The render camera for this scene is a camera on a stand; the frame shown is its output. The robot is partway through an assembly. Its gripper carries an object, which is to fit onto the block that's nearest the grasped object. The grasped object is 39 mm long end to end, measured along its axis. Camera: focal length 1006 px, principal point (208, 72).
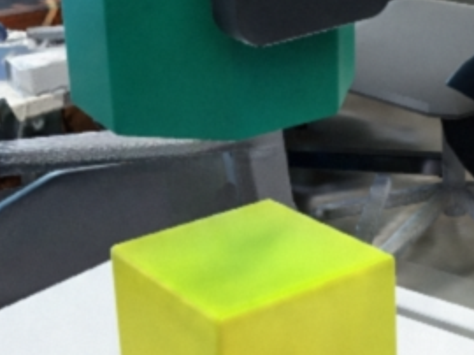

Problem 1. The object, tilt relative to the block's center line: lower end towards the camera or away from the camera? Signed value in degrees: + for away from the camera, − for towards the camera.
4
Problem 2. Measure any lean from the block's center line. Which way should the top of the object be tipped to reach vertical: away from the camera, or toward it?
away
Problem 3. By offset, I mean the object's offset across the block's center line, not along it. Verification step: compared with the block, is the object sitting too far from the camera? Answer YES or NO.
YES
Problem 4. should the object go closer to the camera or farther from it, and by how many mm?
closer to the camera, 5.6 mm
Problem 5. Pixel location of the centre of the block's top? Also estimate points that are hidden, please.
(247, 249)
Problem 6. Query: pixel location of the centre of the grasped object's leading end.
(216, 91)
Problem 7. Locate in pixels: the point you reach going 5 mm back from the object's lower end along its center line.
(214, 57)
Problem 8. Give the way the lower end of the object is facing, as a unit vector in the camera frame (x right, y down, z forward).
[0.05, 0.95, 0.30]
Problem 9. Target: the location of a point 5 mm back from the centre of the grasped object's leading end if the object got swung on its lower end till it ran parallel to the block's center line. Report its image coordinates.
(214, 57)
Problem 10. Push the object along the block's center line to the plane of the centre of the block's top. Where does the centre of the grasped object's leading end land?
(225, 235)
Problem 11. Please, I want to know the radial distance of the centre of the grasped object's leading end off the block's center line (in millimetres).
6.3 mm
